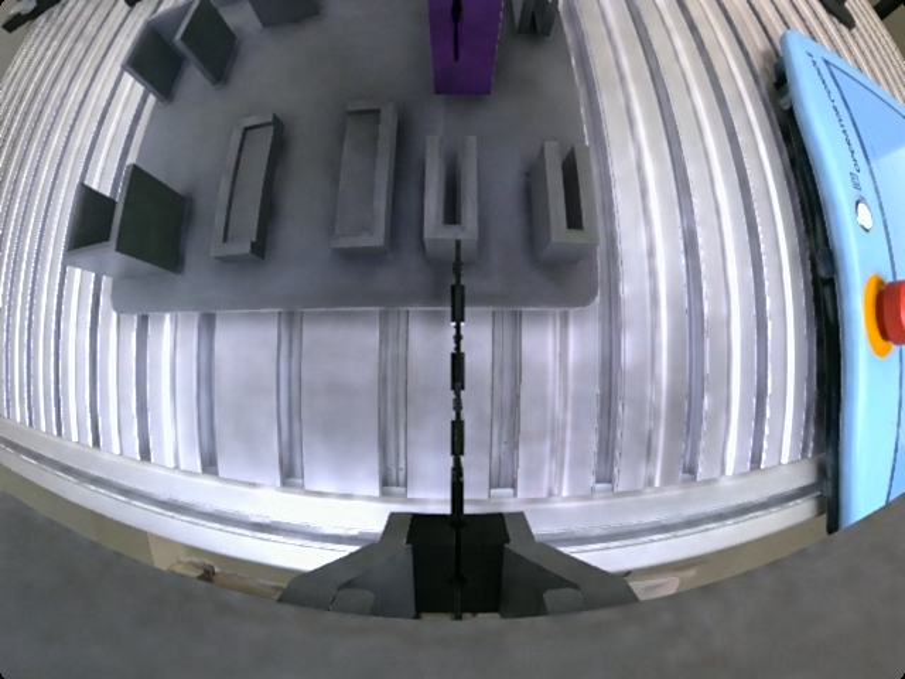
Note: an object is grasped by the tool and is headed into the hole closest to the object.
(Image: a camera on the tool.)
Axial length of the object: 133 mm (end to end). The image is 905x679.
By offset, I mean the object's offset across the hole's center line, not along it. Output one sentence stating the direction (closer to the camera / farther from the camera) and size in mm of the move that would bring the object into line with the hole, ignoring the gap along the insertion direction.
Move it 3 mm farther from the camera.
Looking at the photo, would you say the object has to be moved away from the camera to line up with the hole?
Yes
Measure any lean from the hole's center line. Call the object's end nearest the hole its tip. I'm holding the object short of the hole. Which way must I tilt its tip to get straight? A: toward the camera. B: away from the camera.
B
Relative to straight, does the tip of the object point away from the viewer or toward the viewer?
toward
